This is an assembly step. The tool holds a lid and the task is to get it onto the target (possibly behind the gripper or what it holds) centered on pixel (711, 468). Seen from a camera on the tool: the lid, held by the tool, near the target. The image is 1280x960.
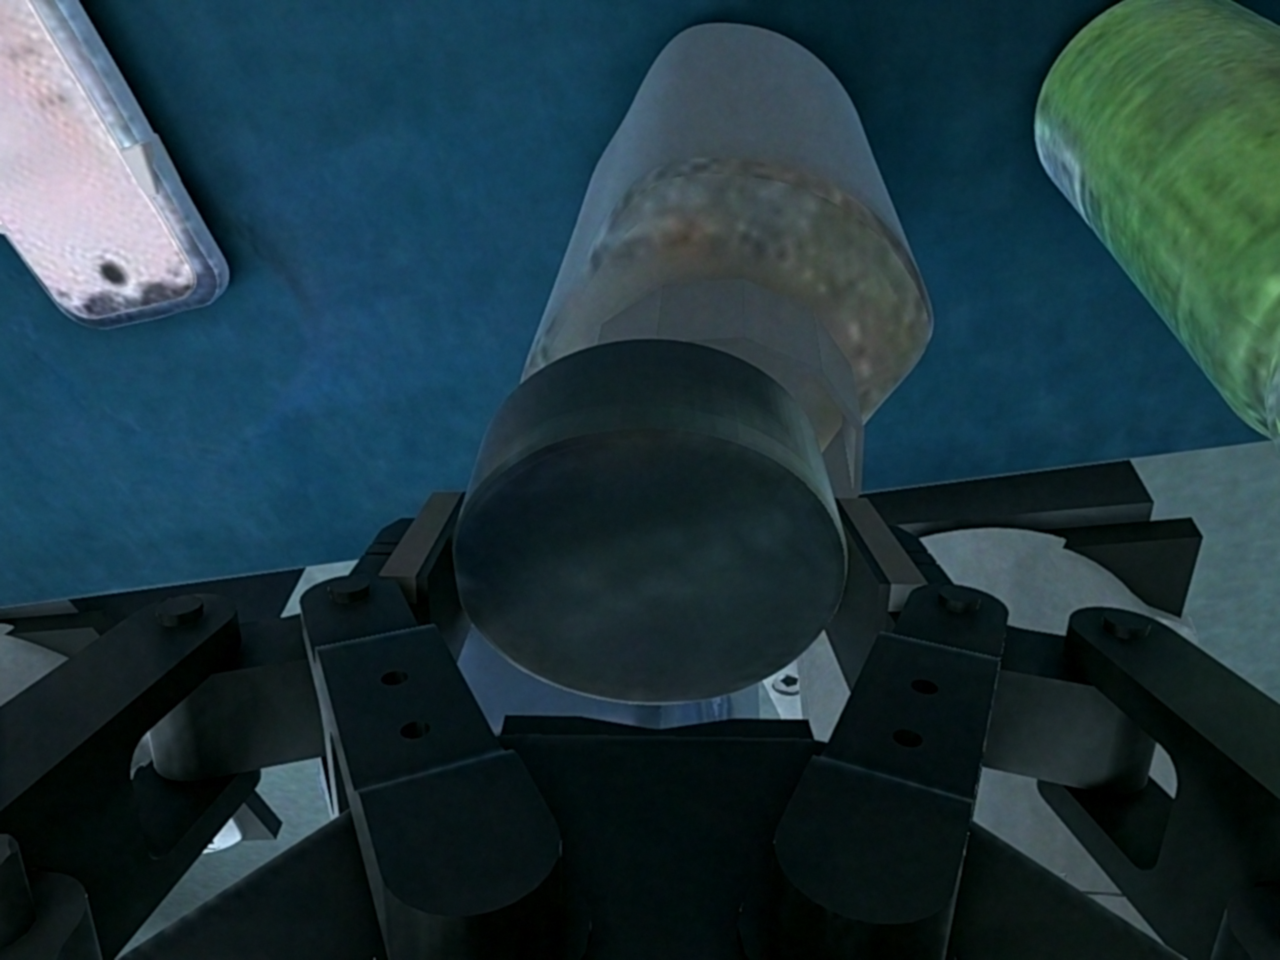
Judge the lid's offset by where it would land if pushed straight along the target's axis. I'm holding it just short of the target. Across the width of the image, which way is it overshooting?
To the left.

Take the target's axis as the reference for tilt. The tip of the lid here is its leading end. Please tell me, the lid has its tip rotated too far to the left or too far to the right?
Too far to the left.

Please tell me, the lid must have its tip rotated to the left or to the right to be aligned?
To the right.

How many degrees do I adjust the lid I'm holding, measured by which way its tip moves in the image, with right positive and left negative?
4°
